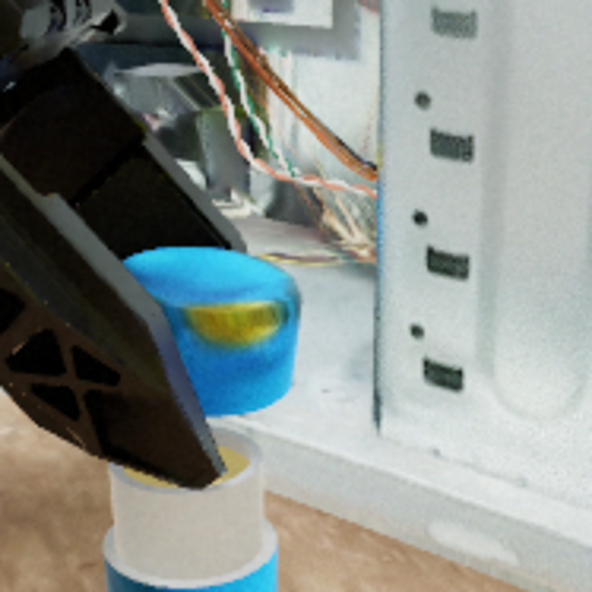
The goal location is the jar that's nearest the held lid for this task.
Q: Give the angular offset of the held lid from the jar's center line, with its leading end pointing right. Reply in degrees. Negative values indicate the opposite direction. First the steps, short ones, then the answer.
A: Leading end at (198, 375)
10 mm back along its center line: (202, 323)
If it were straight, that would be at (195, 322)
The difference has a component of 6.7 px right
At about 5.79 px/mm, that's 6.7 / 5.79 = 1.2 mm
Its upper end leans asin(1.2 / 10) = 7° that way, so its leading end points left
Final answer: -7

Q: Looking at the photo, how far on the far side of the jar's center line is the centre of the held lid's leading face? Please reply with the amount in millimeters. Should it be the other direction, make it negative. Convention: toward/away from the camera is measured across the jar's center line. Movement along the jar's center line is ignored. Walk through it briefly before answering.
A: Leading end at (198, 375), jar at (185, 457)
Gap along the axis ≈ 11.7 mm
Pushed straight on, it lands at (200, 434)
Its miss has a component of 21.9 px away from the camera
Scale that way ≈ 2.48 px/mm
Offset = 21.9 / 2.48 = 8.8 mm
Final answer: 8.8

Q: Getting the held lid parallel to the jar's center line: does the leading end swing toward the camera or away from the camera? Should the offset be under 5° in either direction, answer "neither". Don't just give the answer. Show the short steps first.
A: Leading end at (198, 375)
10 mm back along its center line: (202, 323)
If it were straight, that would be at (195, 322)
The difference has a component of 0.9 px toward the camera
At about 2.02 px/mm, that's 0.9 / 2.02 = 0.4 mm
Its upper end leans asin(0.4 / 10) = 2° that way, so its leading end points away from the camera
Final answer: neither

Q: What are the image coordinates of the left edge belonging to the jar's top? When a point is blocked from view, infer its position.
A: (107, 461)

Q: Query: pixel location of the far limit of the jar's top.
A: (184, 424)

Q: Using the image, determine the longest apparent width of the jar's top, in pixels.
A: 155

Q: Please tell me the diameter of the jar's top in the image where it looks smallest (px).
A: 70
